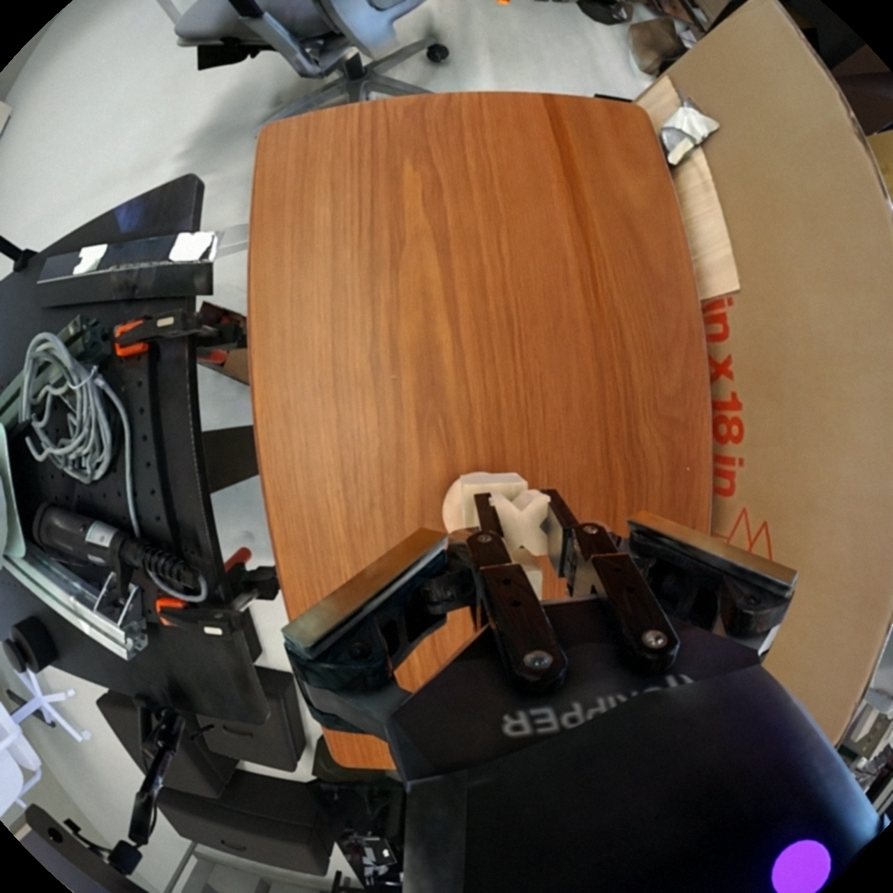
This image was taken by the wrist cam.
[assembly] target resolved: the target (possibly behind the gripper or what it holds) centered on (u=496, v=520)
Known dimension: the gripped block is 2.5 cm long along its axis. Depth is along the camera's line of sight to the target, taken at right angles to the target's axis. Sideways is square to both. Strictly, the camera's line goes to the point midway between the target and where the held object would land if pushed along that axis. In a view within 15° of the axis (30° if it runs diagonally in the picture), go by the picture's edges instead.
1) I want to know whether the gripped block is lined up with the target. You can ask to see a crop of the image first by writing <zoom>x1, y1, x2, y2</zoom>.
<zoom>450, 450, 590, 590</zoom>
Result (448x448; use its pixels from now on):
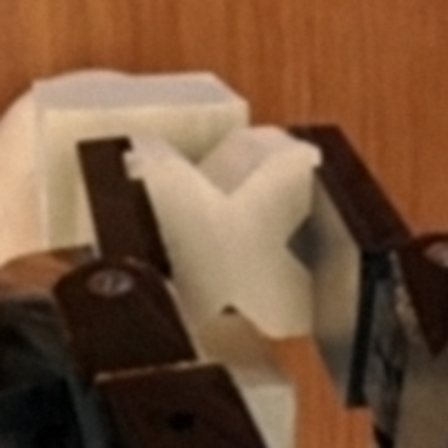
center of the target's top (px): [149, 224]
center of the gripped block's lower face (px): [195, 215]
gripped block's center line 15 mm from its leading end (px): [214, 235]
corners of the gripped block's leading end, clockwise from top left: [107, 136], [276, 125], [279, 290], [113, 303]
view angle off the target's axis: 17.3°
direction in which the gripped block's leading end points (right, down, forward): [-0.01, 0.00, 1.00]
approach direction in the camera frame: [0.01, -0.09, 1.00]
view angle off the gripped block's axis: 14.0°
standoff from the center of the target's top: 2.4 mm
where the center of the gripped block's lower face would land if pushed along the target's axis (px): [193, 210]

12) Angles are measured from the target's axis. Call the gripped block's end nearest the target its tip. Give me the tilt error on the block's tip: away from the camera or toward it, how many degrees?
Away from the camera, 4.4°

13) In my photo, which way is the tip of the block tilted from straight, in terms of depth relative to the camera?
Away from the camera

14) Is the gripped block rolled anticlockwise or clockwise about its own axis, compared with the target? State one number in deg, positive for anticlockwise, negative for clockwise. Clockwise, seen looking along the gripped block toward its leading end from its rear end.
0.3

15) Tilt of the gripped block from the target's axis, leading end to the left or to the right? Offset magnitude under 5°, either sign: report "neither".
neither
